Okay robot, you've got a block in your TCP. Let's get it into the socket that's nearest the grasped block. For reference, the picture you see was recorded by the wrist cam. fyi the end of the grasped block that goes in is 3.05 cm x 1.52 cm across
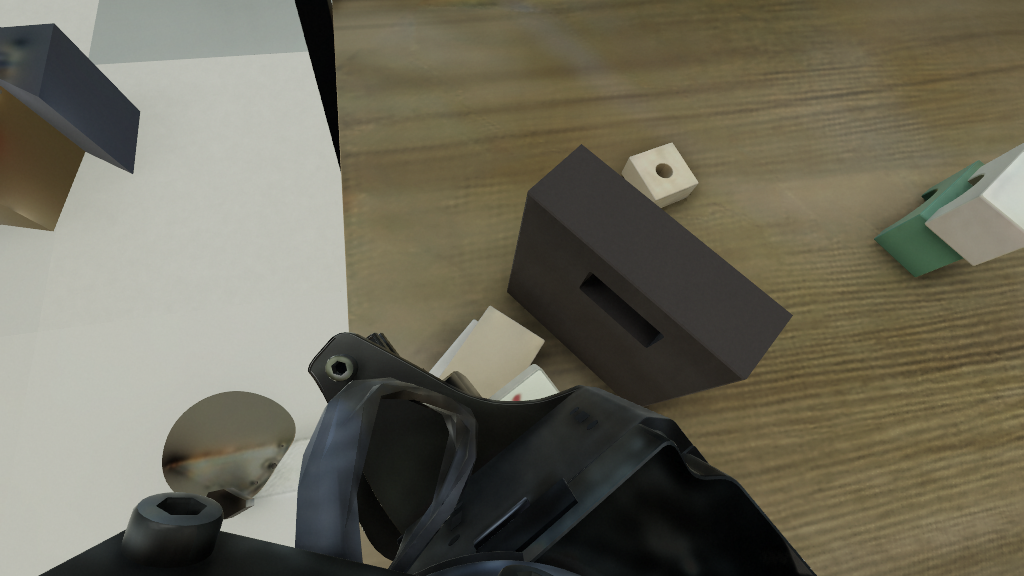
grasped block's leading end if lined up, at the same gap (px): (553, 382)

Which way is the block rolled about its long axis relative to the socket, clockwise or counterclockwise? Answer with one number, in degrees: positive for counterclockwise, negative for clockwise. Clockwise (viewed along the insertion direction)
-11.0

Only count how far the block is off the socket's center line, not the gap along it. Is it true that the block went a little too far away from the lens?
Yes

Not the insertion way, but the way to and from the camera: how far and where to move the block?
4.7 mm closer to the camera
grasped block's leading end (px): (565, 398)
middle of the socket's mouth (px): (619, 310)

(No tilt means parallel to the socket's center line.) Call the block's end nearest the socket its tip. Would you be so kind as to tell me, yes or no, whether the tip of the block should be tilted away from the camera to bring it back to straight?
Yes

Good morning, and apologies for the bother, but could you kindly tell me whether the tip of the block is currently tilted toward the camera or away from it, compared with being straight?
Toward

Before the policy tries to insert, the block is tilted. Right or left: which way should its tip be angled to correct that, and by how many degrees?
Left, 7.0 degrees

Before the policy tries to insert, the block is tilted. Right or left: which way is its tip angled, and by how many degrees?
Right, 7.0 degrees
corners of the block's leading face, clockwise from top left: (534, 361), (539, 366), (600, 439), (588, 428)
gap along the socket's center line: 34.4 mm
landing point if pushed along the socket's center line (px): (629, 326)
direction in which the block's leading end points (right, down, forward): [0.77, -0.63, 0.10]

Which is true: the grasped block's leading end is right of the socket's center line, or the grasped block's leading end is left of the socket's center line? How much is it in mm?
6.2 mm right

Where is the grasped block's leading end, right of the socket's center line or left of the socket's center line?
right

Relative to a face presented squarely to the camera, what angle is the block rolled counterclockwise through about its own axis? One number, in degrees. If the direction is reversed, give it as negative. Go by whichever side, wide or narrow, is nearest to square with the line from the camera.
-14.0
